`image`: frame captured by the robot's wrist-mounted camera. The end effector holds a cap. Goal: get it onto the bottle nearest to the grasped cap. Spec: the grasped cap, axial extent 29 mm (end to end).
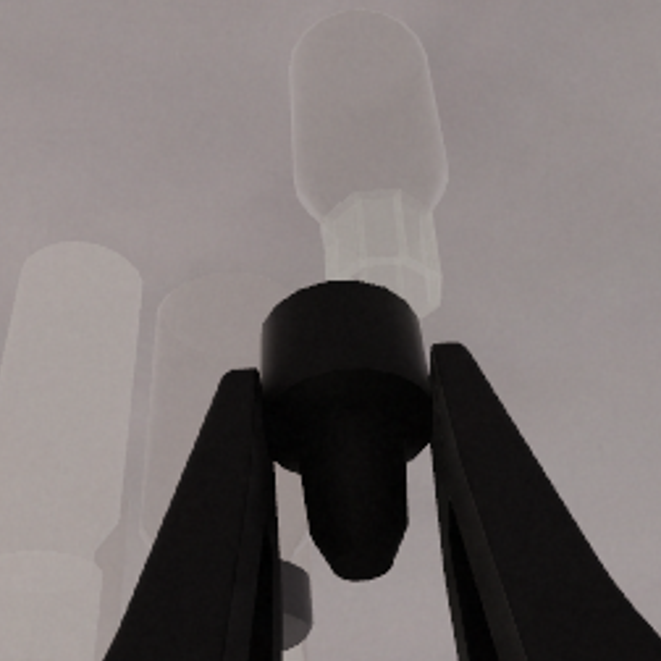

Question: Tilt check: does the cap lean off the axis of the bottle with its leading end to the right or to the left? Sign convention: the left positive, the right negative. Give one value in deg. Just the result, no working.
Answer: 0.4
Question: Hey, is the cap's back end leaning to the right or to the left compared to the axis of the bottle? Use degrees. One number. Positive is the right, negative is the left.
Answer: 0.4
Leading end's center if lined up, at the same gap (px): (387, 324)
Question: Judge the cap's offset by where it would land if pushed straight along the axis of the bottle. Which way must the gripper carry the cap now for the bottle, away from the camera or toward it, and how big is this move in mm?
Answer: Toward the camera, 2.0 mm.
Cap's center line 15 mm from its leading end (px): (349, 443)
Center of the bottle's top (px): (384, 295)
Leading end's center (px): (341, 340)
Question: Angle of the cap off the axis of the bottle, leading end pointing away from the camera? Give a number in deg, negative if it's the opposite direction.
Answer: 8.6
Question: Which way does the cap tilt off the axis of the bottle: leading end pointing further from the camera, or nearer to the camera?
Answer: Further
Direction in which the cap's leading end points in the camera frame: [-0.14, -0.70, 0.70]
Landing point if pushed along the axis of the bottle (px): (339, 310)
